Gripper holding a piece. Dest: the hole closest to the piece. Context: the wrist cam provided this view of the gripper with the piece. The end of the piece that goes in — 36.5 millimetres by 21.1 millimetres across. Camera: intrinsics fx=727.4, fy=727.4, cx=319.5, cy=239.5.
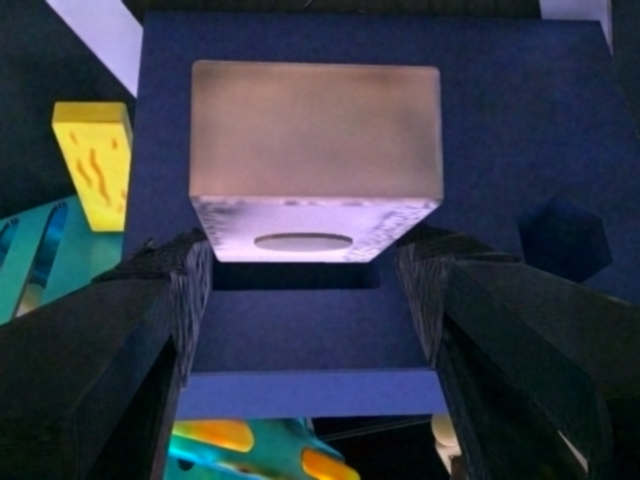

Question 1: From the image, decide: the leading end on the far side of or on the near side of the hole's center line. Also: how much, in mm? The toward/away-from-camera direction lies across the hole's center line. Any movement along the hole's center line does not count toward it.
far side, 2.6 mm
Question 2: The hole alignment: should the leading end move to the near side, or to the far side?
near side
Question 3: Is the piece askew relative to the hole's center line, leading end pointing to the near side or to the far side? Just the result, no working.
far side
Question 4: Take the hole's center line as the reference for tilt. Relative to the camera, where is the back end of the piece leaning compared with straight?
Toward the camera
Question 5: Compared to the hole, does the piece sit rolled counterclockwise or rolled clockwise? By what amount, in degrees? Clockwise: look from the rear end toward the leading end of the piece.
clockwise, 1°
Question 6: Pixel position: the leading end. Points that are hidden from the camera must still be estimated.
[294, 218]
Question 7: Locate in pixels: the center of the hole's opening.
[292, 241]
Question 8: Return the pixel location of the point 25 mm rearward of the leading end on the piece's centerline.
[300, 197]
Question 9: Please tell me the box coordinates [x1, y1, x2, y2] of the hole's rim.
[205, 196, 381, 290]
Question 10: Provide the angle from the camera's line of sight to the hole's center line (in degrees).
30°
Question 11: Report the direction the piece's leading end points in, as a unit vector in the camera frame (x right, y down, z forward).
[-0.08, 0.15, 0.99]
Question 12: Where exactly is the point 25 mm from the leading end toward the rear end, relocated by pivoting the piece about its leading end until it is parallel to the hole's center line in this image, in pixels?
[299, 156]
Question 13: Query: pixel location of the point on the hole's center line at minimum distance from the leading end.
[293, 228]
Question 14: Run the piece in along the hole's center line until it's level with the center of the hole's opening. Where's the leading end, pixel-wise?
[293, 232]
